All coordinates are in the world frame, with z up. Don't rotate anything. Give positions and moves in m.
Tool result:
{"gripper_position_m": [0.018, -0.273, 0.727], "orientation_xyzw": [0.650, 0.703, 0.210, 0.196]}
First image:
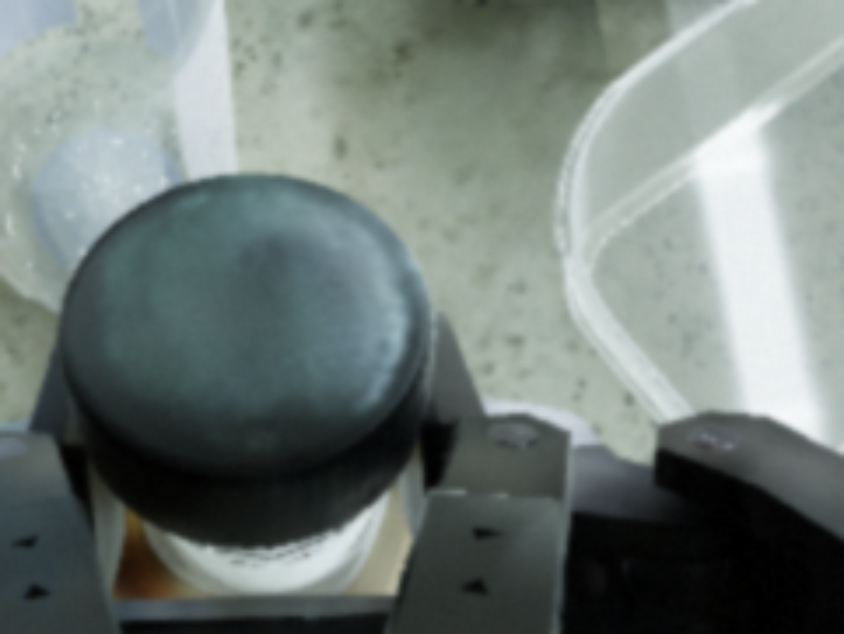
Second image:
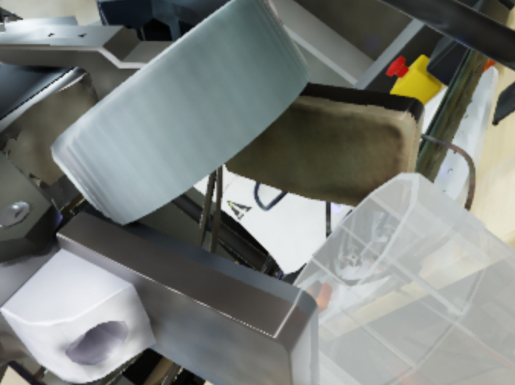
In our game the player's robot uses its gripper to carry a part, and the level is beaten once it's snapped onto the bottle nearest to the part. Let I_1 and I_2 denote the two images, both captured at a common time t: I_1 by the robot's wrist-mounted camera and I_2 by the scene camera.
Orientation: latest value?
[0.650, 0.703, 0.210, 0.196]
